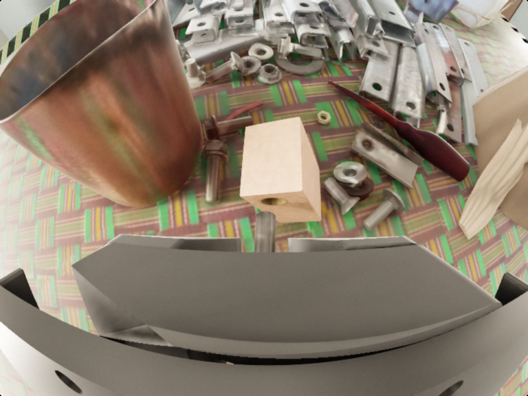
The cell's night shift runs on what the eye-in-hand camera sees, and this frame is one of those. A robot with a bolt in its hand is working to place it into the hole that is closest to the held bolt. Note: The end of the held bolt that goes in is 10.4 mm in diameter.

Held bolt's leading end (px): (265, 213)
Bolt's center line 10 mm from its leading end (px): (265, 232)
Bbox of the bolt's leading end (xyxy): [256, 210, 275, 216]
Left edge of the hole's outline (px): (260, 201)
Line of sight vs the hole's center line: 73°
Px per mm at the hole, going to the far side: 0.5
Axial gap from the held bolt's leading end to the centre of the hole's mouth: 6.6 mm
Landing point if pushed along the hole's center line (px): (266, 201)
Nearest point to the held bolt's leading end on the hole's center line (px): (273, 214)
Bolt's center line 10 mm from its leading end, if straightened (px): (265, 232)

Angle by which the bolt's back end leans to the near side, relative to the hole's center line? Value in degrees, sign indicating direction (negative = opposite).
4
